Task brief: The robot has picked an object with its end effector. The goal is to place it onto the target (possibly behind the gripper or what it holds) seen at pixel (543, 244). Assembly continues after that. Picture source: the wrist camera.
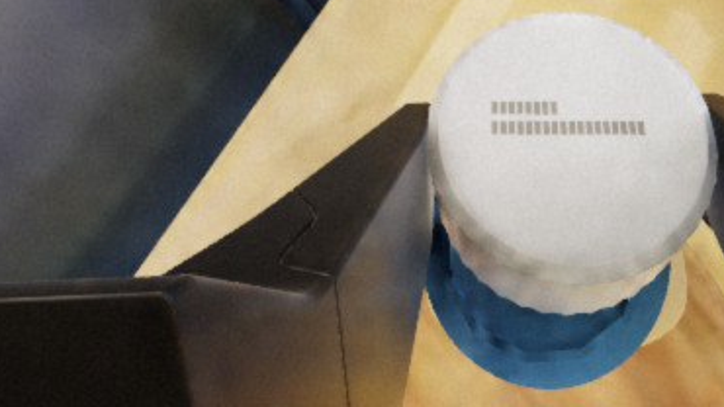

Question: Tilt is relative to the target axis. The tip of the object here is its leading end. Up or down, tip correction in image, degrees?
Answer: Up 10°

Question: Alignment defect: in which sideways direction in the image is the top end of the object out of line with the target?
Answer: Right

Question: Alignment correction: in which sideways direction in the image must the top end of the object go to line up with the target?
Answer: Left

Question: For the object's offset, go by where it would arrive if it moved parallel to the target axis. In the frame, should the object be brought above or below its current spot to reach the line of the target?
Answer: Below

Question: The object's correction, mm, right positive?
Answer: -3.1 mm
